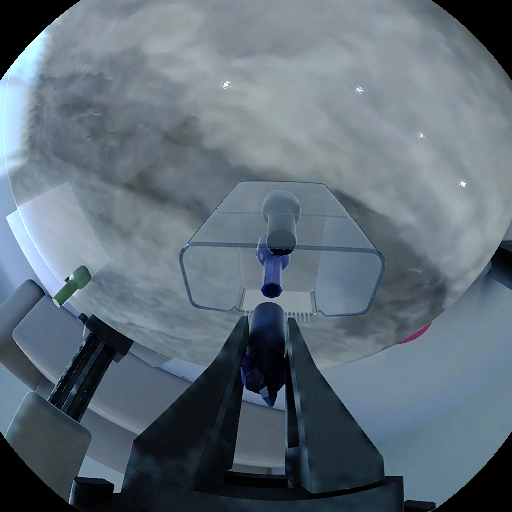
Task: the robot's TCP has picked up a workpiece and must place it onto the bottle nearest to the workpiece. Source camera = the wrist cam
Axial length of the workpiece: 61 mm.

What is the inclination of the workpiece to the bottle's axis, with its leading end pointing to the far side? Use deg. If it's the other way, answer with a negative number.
14

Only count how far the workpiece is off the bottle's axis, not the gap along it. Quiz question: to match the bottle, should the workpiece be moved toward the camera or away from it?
Away from it

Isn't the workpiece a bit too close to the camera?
Yes

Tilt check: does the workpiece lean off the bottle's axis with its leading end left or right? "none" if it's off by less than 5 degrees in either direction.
none
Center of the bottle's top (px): (271, 290)
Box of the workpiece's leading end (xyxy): [252, 301, 285, 328]
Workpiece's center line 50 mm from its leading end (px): (263, 376)
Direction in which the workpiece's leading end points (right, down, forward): [0.10, -0.30, 0.95]
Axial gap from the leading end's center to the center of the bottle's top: 27.9 mm
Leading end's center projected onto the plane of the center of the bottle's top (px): (271, 287)
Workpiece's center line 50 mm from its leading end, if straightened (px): (261, 389)
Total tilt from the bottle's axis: 14 degrees
